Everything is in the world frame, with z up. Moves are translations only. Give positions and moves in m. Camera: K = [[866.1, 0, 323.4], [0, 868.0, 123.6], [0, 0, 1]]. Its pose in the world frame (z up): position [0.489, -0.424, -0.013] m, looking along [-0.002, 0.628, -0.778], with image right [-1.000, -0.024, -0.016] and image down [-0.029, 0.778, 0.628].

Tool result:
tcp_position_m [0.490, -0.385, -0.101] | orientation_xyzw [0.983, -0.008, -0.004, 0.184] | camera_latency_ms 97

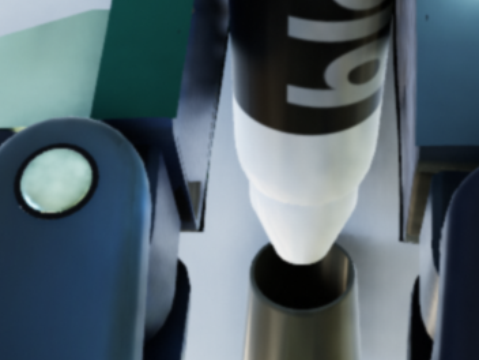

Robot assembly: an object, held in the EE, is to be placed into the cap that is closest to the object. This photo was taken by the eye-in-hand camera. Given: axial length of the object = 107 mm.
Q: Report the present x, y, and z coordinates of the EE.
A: [0.490, -0.385, -0.101]
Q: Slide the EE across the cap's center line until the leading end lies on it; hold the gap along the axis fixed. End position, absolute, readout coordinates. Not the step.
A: [0.490, -0.385, -0.103]
